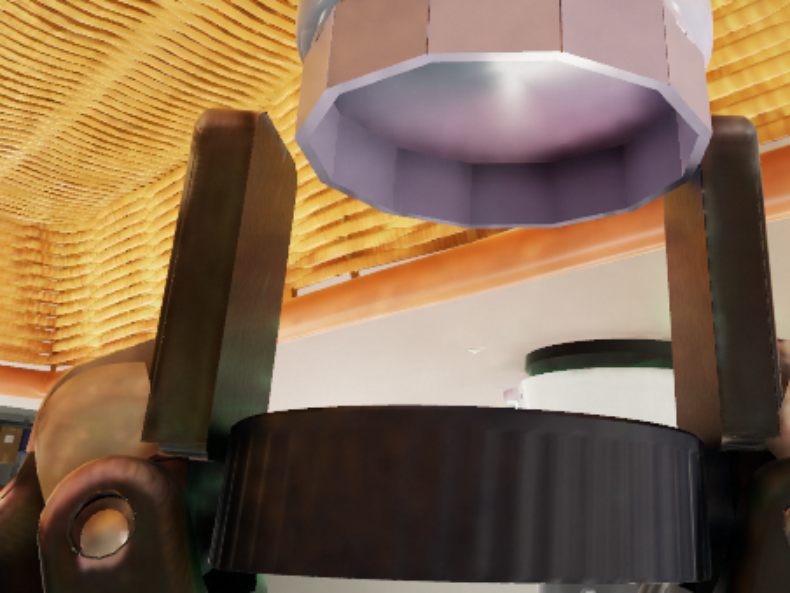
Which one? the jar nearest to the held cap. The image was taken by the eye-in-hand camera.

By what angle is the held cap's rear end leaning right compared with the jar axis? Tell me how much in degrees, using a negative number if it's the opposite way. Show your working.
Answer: Leading end at (470, 438)
10 mm back along its center line: (465, 534)
If it were straight, that would be at (468, 534)
The difference has a component of 2.1 px left
At about 9.23 px/mm, that's 2.1 / 9.23 = 0.2 mm
Its rear end leans asin(0.2 / 10) = 1° that way, so its leading end points right
Answer: -1
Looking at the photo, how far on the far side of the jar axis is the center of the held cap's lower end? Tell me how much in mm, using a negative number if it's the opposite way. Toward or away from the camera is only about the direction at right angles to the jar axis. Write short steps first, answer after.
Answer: Leading end at (470, 438), jar at (504, 160)
Gap along the axis ≈ 28.2 mm
Pushed straight on, it lands at (477, 206)
Its miss has a component of 46.7 px away from the camera
Scale that way ≈ 3.27 px/mm
Offset = 46.7 / 3.27 = 14.3 mm
Answer: 14.3
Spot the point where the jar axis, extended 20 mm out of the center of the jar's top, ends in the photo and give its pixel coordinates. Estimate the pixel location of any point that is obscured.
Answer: (502, 338)
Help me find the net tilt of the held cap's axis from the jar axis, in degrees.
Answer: 1 degree
